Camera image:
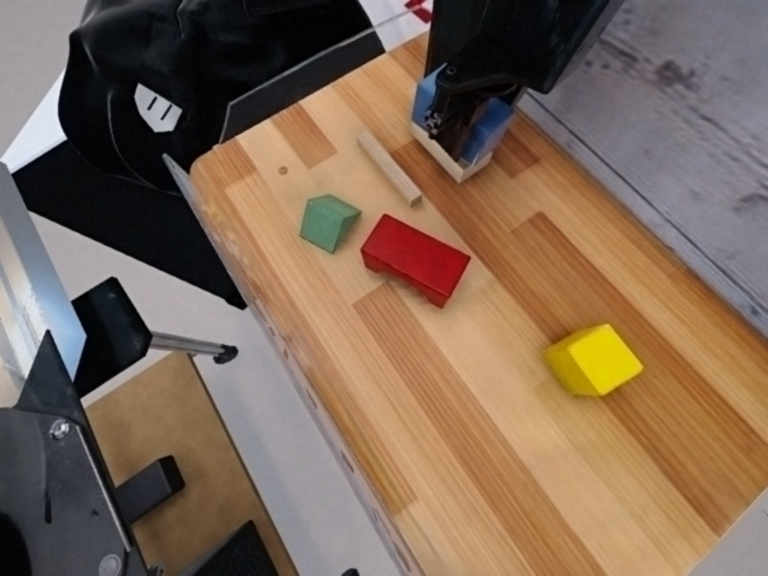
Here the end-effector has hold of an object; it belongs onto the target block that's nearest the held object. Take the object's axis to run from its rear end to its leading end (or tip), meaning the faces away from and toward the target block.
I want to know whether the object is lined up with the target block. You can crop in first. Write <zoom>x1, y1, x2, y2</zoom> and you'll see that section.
<zoom>390, 70, 550, 230</zoom>
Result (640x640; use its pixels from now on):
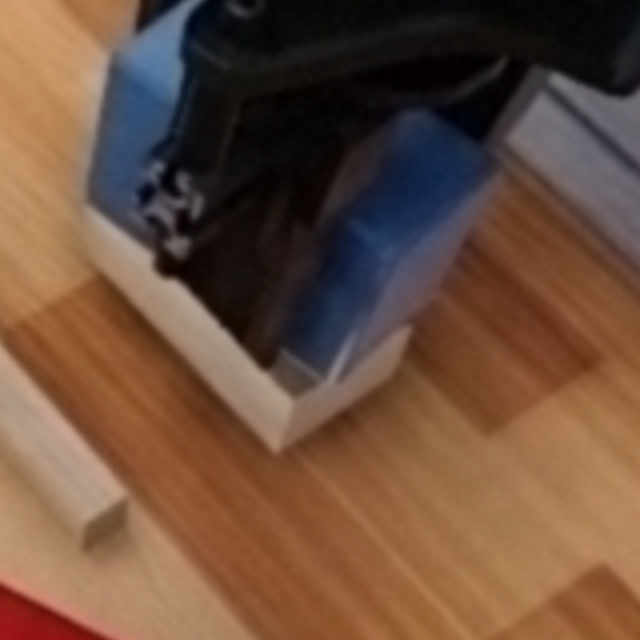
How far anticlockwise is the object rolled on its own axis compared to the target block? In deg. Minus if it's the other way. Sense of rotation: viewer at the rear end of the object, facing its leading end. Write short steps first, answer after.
Across its leading end, its midline runs from [132, 161] to [383, 346]
Matched to the target block, that would run from [150, 150] to [366, 359]
So it's rolled about 9° anticlockwise
=> 9
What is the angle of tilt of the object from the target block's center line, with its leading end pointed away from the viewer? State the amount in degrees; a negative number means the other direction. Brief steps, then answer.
If it were straight, the object would be seen about 44° from end-on
It's seen about 49° from end-on
Its rear end leans 49 - 44 = 5° away from the viewer, so its leading end points toward the viewer
=> -5
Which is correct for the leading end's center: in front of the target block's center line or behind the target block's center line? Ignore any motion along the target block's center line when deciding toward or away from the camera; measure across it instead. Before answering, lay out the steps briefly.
Leading end at [254, 251], target block at [246, 252]
Gap along the axis ≈ 3.2 mm
Pushed straight on, it lands at [251, 264]
Its miss has a component of 11.2 px toward the viewer
Scale that way ≈ 4.51 px/mm
Offset = 11.2 / 4.51 = 2.5 mm
=> In front
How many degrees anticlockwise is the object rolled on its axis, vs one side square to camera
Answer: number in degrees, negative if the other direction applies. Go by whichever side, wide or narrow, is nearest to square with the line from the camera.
-28
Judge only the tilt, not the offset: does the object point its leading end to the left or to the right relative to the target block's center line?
Left
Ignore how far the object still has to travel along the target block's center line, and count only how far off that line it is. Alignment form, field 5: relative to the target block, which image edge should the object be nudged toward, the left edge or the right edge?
Left edge
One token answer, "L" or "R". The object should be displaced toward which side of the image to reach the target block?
L
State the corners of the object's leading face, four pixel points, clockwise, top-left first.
[77, 202], [185, 121], [436, 300], [329, 393]
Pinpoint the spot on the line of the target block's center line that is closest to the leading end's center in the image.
[249, 238]
